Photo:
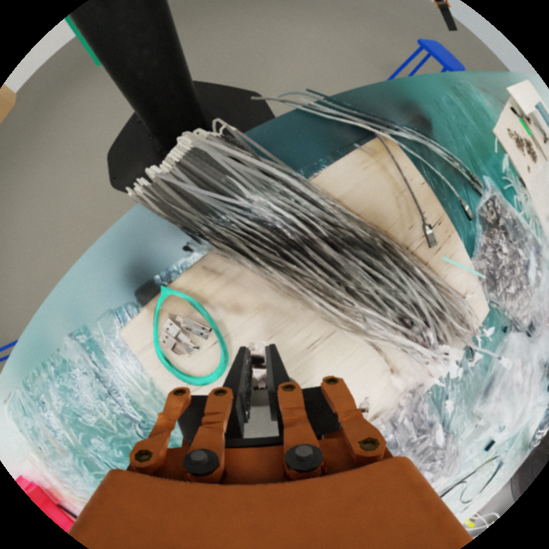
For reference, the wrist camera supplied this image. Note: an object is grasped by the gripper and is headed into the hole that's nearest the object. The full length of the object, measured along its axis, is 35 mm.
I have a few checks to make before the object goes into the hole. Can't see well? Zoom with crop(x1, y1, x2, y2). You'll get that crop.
crop(210, 310, 310, 410)
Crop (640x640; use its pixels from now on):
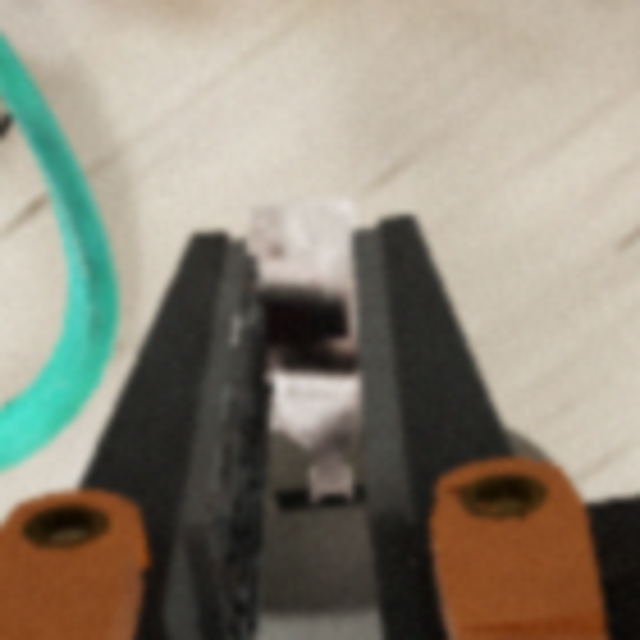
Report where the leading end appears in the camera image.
[333, 496]
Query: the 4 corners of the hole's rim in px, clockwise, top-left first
[274, 491], [384, 481], [385, 502], [272, 512]
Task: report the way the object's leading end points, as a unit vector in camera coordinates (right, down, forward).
[0.11, 0.96, -0.26]
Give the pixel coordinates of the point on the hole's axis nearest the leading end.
[327, 482]
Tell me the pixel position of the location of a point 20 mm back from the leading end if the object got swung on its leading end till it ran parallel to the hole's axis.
[313, 340]
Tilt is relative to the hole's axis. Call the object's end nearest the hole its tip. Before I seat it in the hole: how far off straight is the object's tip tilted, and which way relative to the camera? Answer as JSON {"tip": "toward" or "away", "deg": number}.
{"tip": "toward", "deg": 14}
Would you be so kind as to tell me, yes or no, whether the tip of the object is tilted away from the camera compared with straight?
No
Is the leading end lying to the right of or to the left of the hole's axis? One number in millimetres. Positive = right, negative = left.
+0.5
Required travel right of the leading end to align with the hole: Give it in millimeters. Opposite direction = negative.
-0.5
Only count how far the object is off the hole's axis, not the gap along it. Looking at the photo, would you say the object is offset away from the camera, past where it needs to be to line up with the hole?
No
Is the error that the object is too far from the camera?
No
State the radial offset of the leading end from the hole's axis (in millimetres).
4.0
